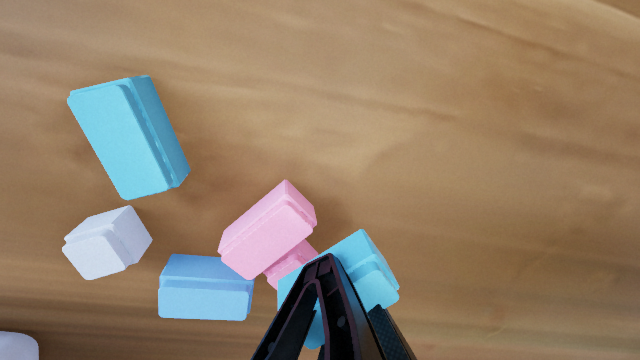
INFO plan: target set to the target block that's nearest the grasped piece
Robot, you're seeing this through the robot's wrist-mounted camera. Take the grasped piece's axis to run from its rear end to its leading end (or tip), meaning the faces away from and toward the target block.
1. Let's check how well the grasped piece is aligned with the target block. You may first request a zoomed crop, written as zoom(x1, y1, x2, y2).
zoom(140, 10, 490, 360)
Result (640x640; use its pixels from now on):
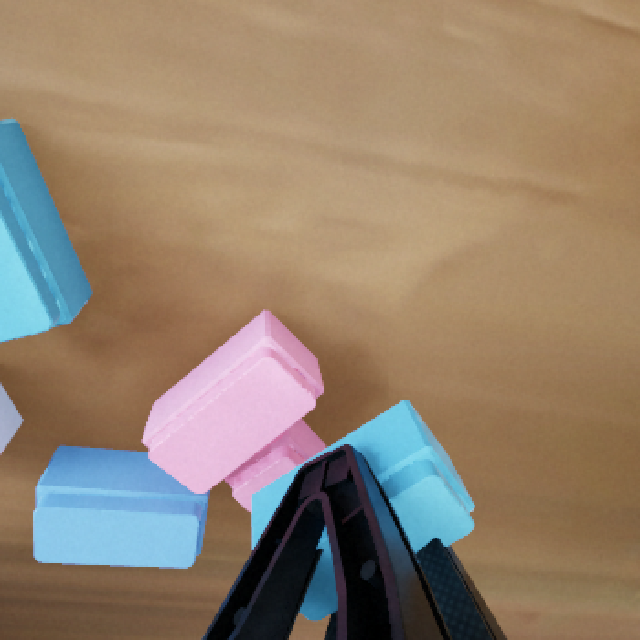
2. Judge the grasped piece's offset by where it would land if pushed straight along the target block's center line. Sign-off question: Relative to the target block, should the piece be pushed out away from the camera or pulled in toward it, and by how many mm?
In toward the camera, 9 mm
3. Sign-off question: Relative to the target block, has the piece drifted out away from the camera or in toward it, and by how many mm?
Out away from the camera, 9 mm
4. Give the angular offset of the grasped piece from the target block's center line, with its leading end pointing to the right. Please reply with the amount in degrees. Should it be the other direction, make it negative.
-1
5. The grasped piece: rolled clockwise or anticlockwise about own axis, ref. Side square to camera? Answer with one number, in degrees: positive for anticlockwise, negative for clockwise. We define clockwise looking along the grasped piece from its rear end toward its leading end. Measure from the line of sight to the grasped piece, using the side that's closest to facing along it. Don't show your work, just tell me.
21
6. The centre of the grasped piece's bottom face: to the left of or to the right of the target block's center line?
right
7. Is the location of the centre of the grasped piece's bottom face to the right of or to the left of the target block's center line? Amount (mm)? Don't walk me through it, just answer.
25 mm right
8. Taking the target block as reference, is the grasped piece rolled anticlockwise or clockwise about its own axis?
clockwise
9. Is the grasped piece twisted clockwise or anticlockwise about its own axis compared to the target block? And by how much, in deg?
7 degrees clockwise
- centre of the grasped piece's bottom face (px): (350, 476)
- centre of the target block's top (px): (232, 429)
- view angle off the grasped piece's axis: 43 degrees
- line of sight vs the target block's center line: 36 degrees
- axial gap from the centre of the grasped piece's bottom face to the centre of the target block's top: 10 mm
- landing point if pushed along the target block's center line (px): (344, 448)
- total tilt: 1 degree
